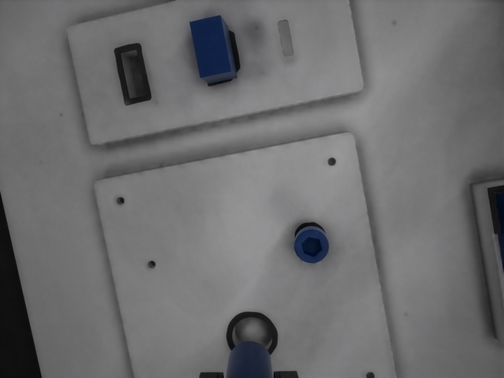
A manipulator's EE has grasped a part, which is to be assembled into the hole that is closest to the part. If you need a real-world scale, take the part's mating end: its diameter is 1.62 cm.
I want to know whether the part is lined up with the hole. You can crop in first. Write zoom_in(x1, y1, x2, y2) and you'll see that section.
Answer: zoom_in(190, 258, 310, 378)
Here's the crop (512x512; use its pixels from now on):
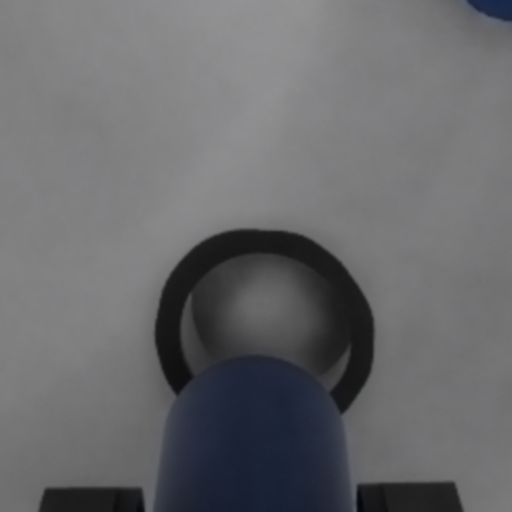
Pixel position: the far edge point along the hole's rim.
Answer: [242, 416]
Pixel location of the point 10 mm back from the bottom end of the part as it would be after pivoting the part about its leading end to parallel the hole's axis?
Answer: [240, 497]
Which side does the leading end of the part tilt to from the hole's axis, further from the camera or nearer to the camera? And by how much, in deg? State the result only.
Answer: Further, 6.4°
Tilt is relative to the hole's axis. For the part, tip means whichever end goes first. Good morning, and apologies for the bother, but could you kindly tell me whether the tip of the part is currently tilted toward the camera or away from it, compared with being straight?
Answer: Away
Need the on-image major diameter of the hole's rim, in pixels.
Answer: 174 px
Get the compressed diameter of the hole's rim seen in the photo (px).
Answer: 165 px
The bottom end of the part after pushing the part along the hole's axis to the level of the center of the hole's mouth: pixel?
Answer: [283, 338]
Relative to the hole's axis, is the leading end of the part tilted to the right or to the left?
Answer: Left
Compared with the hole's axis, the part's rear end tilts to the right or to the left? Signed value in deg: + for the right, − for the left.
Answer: 5.0
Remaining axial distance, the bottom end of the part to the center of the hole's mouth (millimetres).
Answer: 24.7 mm
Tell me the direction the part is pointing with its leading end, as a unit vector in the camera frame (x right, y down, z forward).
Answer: [0.00, 0.00, 1.00]
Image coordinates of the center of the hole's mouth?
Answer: [265, 337]
